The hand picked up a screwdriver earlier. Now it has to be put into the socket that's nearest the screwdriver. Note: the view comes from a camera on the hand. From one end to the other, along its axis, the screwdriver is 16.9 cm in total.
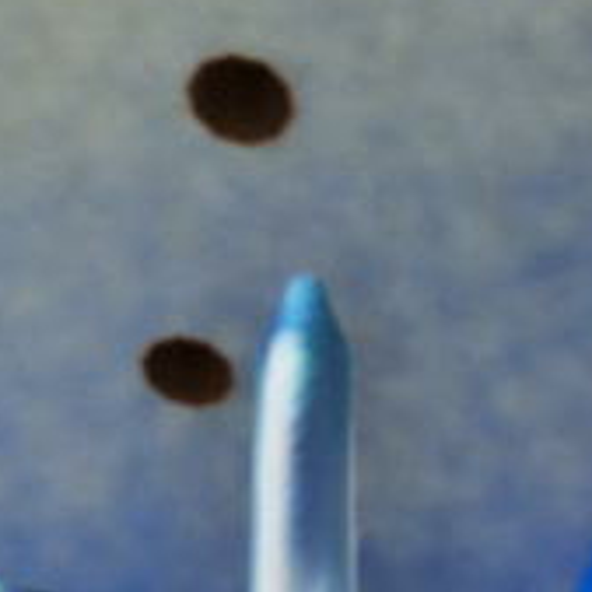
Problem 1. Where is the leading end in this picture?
(305, 286)
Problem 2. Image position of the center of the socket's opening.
(240, 100)
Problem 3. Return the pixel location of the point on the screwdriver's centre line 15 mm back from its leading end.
(304, 467)
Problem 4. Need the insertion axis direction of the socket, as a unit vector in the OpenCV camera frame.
[0.14, -0.73, 0.67]
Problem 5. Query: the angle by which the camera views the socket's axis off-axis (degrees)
31.1
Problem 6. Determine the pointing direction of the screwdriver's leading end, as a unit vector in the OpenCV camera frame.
[0.00, -0.83, 0.55]
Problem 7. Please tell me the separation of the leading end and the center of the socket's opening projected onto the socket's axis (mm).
18.2
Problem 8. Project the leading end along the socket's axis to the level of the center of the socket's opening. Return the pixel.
(342, 135)
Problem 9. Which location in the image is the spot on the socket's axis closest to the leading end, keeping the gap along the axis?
(192, 249)
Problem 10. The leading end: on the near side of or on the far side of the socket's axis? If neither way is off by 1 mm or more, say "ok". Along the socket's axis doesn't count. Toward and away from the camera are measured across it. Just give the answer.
ok
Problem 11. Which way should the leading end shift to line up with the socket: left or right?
left
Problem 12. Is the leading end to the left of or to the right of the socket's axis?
right
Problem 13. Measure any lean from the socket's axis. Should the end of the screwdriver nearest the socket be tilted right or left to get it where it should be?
right
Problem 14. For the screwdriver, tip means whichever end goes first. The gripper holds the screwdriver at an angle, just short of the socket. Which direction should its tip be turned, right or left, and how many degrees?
Right, 10.0 degrees
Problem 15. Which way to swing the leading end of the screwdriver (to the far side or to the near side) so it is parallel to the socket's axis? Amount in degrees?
6.8 degrees to the far side
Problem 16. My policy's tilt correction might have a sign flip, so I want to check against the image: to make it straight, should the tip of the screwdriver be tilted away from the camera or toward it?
The tip should be tilted away from the camera.
